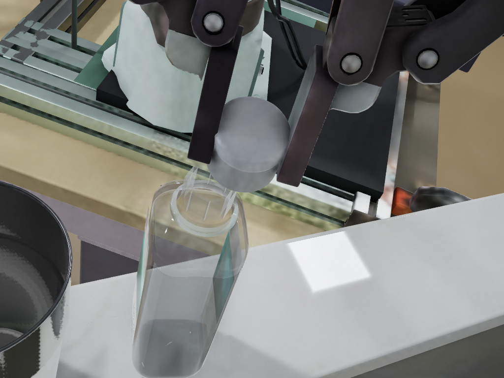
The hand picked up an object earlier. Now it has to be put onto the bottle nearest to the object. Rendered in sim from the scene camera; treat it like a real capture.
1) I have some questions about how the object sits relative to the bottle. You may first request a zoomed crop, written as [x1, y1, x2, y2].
[140, 110, 300, 270]
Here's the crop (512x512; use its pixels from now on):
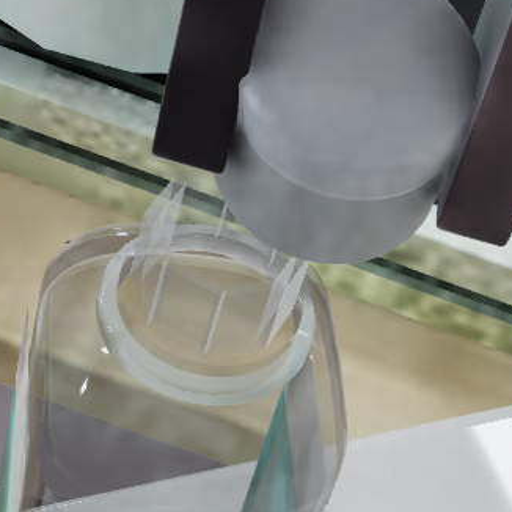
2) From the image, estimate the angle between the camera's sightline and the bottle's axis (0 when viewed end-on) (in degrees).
43.2
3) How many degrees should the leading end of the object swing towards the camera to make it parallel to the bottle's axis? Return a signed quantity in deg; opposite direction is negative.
14.6
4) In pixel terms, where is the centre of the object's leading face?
(325, 162)
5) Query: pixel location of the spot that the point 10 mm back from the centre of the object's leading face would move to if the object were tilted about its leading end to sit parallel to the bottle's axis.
(348, 91)
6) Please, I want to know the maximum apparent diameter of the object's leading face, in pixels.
231
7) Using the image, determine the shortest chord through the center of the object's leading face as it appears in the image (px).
196
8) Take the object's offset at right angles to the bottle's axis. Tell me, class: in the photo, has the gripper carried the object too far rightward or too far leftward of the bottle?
It has carried it too far rightward.
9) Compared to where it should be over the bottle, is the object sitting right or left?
right
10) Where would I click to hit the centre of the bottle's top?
(229, 230)
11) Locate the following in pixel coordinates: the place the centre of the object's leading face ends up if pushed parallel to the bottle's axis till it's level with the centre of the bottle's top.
(295, 253)
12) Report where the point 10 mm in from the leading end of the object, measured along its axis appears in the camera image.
(344, 110)
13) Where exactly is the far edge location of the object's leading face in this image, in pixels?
(352, 70)
